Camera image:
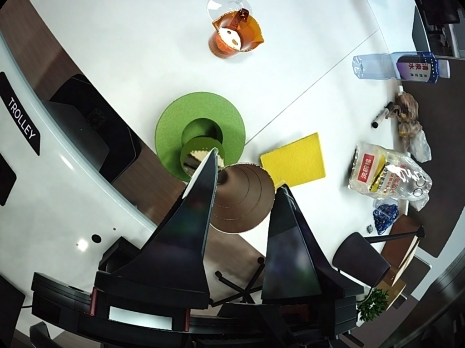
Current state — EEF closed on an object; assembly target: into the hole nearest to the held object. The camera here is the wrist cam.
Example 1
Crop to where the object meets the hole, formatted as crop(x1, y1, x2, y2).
crop(160, 70, 320, 230)
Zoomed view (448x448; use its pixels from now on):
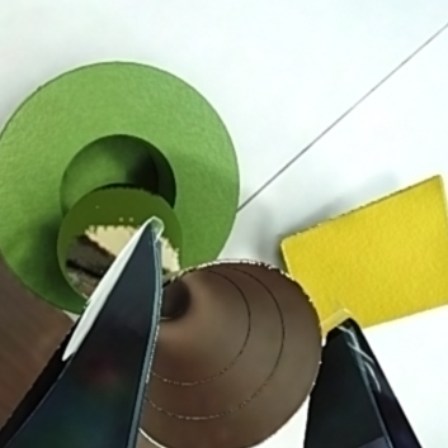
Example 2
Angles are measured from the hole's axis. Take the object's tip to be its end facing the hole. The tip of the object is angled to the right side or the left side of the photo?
It is angled to the right side.
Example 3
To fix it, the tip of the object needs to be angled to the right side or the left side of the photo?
It needs to be angled to the left side.
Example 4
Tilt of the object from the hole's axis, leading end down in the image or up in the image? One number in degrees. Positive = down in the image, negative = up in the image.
+3.0
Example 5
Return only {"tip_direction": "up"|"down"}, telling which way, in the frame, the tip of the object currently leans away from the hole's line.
{"tip_direction": "down"}
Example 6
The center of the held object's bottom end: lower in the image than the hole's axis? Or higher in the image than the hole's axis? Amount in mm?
17.6 mm lower
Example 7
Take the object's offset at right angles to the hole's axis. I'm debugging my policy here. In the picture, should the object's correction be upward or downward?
Upward
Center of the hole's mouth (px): (119, 194)
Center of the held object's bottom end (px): (121, 246)
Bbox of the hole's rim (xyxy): [59, 134, 175, 251]
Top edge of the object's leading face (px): (118, 182)
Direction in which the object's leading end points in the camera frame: [-0.31, -0.27, 0.91]
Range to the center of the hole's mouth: 24.7 cm
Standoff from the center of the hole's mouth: 25.2 mm
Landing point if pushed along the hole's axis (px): (108, 233)
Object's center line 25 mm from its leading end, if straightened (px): (136, 262)
